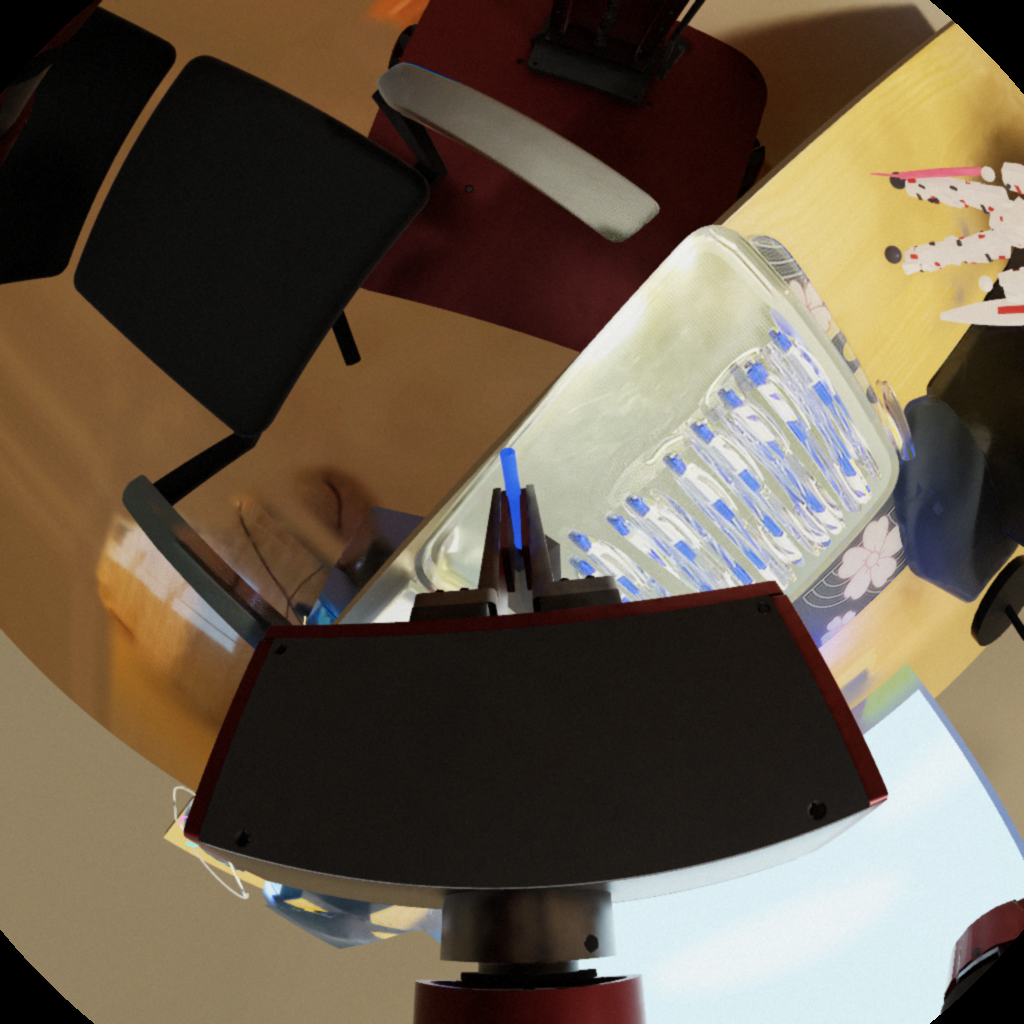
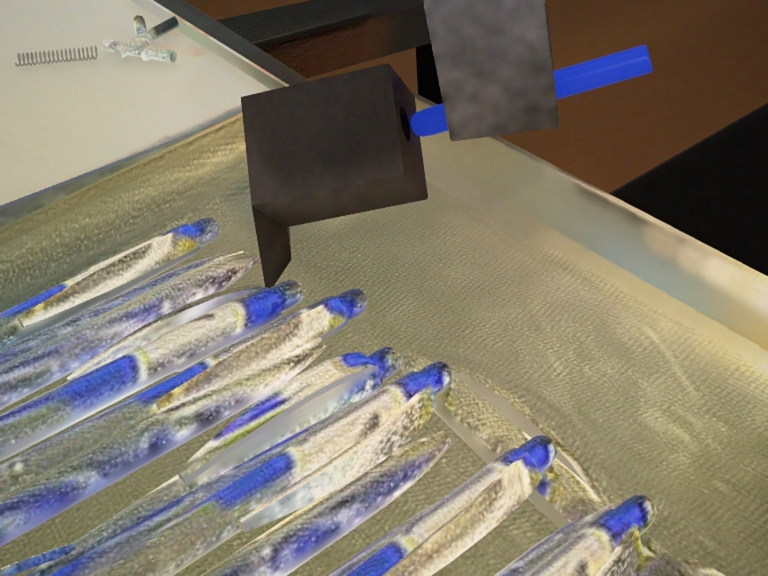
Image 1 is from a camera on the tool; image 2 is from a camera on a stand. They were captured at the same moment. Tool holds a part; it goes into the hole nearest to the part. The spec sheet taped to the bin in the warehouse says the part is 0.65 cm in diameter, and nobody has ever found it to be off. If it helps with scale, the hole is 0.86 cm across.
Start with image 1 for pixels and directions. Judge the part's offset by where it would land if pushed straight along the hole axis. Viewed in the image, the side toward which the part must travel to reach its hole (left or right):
Right

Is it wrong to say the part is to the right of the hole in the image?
Yes

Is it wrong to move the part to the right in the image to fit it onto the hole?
No

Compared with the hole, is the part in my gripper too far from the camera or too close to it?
It's too far from the camera.

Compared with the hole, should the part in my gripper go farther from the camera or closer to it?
It should go closer to the camera.

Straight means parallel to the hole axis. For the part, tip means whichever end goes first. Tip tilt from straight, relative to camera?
4° away from the camera.

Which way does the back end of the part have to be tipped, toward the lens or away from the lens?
Away from the lens

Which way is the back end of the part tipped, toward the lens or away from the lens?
Toward the lens
